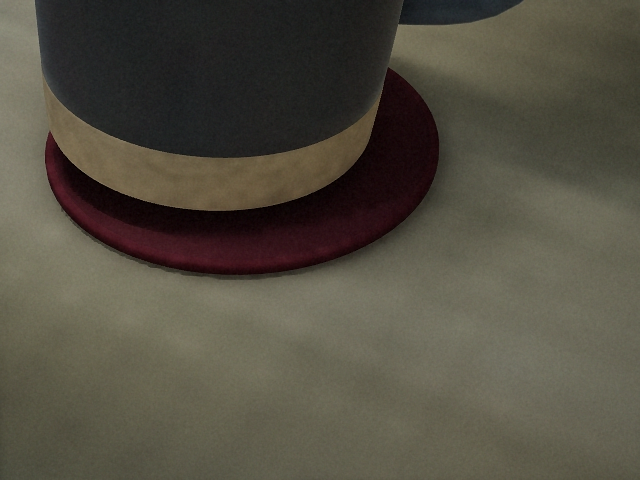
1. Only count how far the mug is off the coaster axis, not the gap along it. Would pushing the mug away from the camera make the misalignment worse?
Yes

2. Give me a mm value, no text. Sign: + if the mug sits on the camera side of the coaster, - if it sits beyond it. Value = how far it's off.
-2

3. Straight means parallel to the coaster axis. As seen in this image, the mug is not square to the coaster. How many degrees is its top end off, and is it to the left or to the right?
5 degrees, to the right

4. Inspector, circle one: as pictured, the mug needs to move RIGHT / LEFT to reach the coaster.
Right

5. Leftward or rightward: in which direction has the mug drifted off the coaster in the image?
Leftward

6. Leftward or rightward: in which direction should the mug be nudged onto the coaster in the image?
Rightward
